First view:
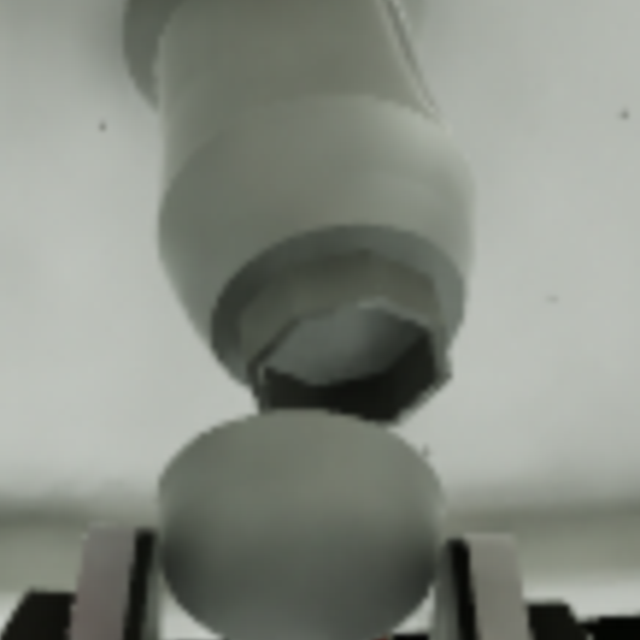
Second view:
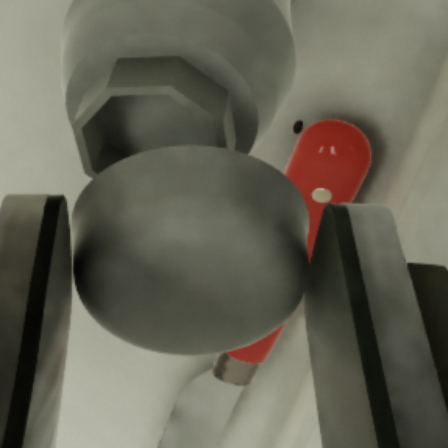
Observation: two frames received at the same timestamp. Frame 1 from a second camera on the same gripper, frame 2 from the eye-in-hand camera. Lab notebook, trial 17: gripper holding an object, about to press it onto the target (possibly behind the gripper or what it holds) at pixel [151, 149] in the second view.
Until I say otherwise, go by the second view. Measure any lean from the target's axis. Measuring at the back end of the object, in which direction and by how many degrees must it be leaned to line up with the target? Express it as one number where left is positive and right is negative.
+9.7°
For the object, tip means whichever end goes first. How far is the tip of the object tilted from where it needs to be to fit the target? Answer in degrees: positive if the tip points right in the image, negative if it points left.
-9.7°
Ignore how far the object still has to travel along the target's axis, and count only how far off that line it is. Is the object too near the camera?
Yes
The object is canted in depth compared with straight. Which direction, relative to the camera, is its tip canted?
Toward the camera
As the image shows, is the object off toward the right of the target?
Yes
